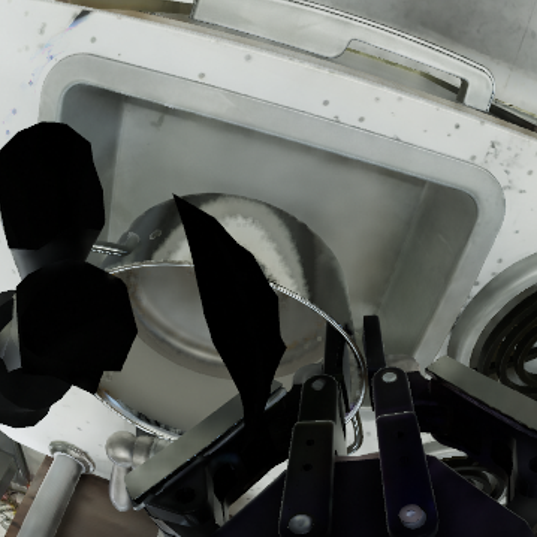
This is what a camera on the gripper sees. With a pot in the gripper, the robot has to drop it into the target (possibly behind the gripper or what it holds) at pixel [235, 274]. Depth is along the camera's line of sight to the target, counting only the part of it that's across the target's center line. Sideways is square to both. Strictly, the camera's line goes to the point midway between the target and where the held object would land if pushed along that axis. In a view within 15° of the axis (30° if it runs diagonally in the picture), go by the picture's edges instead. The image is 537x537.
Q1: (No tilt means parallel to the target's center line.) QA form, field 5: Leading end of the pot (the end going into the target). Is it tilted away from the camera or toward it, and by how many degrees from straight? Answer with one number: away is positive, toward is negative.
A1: -8°
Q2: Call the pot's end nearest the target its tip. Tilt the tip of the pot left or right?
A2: Right
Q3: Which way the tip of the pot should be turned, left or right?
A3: It should be turned to the right.
